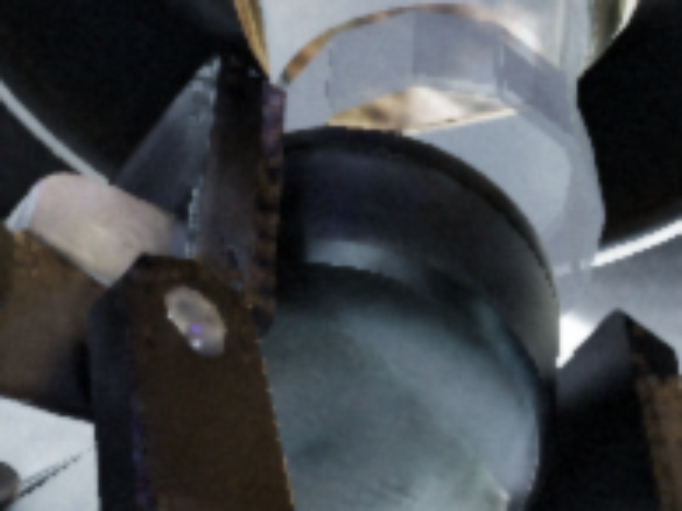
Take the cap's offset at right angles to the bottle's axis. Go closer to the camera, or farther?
Closer.

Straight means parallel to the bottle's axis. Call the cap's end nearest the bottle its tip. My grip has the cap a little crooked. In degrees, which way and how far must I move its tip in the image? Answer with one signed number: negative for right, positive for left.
5.0°

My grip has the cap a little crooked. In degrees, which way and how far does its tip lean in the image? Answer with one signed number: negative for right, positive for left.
-5.0°

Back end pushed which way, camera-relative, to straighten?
Toward the camera.

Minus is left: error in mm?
-6 mm

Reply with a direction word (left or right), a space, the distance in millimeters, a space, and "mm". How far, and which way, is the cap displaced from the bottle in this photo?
left 6 mm

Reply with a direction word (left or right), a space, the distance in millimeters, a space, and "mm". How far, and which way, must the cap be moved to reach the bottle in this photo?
right 6 mm
